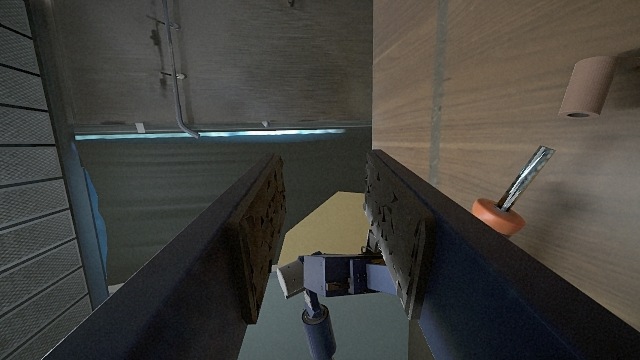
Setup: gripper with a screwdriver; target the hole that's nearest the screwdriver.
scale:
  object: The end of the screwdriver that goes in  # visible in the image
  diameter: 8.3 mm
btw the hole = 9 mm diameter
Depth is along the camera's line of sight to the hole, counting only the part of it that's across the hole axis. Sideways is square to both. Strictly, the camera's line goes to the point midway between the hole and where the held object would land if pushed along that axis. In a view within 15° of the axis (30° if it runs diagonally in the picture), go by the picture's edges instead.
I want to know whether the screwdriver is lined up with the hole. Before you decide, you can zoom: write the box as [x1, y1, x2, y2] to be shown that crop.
[510, 90, 620, 200]
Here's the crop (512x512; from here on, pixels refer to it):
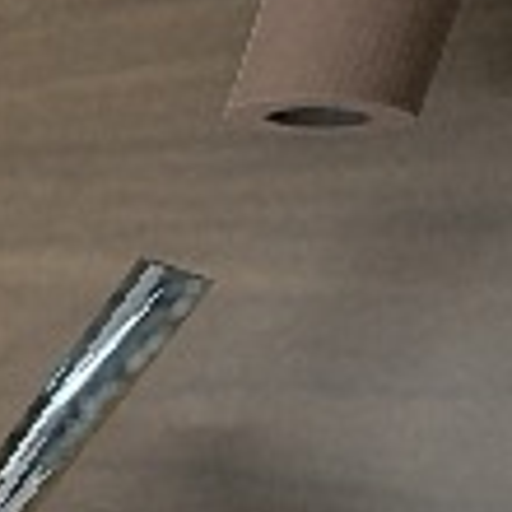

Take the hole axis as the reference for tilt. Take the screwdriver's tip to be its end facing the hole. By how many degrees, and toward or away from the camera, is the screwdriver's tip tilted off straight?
12 degrees, toward the camera.

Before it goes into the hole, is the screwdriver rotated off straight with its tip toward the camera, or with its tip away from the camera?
It's rotated with its tip toward the camera.

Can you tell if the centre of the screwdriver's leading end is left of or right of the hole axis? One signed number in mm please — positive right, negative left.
-7.9
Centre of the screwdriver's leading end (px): (177, 269)
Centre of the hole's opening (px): (316, 118)
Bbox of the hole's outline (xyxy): [266, 108, 368, 127]
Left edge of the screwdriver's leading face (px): (140, 256)
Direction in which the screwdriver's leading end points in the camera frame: [0.26, -0.86, -0.44]
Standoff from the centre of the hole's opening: 21.4 mm
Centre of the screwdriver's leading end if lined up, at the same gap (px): (259, 279)
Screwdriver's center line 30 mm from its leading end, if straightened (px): (104, 479)
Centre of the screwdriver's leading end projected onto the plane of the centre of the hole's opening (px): (231, 112)
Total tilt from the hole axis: 20°
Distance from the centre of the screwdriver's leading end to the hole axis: 8.1 mm
